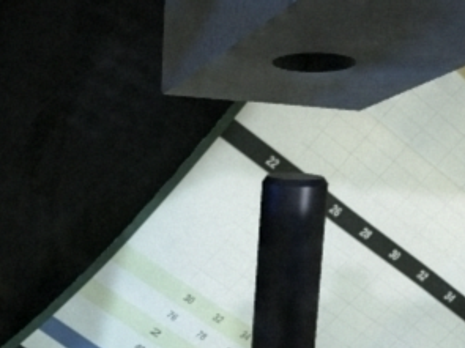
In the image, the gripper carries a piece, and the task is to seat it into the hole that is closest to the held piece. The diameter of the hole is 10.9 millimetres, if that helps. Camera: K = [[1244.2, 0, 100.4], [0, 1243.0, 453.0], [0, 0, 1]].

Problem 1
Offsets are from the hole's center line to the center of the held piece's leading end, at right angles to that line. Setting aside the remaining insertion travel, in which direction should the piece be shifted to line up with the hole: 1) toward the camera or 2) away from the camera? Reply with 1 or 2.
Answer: 2
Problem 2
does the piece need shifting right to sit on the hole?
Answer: yes
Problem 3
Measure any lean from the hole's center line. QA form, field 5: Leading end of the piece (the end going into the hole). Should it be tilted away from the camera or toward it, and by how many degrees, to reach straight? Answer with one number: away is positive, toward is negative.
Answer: 15°
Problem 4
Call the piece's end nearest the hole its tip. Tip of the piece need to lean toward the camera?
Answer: No
